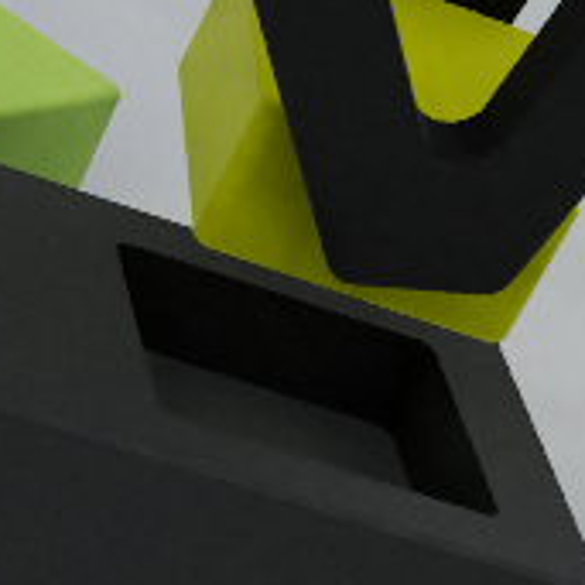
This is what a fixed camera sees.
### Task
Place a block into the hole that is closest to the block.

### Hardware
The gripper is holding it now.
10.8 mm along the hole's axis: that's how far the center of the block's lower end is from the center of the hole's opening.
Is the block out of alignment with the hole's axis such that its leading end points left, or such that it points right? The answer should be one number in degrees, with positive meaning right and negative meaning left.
-2

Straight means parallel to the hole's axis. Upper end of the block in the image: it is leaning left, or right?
right
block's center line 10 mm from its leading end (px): (385, 112)
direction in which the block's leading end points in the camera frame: [-0.39, 0.76, 0.51]
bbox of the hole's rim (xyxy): [114, 238, 502, 520]

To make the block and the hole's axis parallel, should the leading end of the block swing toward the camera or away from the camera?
toward

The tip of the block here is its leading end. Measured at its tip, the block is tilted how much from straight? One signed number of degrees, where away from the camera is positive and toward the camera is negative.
+8°

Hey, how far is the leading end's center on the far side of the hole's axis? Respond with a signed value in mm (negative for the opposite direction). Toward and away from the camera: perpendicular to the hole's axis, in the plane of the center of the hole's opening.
10

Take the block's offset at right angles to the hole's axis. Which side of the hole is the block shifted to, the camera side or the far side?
The far side, 10 mm.
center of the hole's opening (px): (303, 375)
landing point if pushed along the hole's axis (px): (282, 313)
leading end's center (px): (334, 206)
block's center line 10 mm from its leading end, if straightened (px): (384, 104)

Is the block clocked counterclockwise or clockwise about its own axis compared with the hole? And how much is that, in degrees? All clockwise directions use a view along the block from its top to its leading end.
2° clockwise
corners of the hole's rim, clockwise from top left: (114, 238), (432, 343), (502, 520), (159, 411)

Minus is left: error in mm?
-4 mm

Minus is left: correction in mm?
4 mm
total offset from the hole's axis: 11 mm
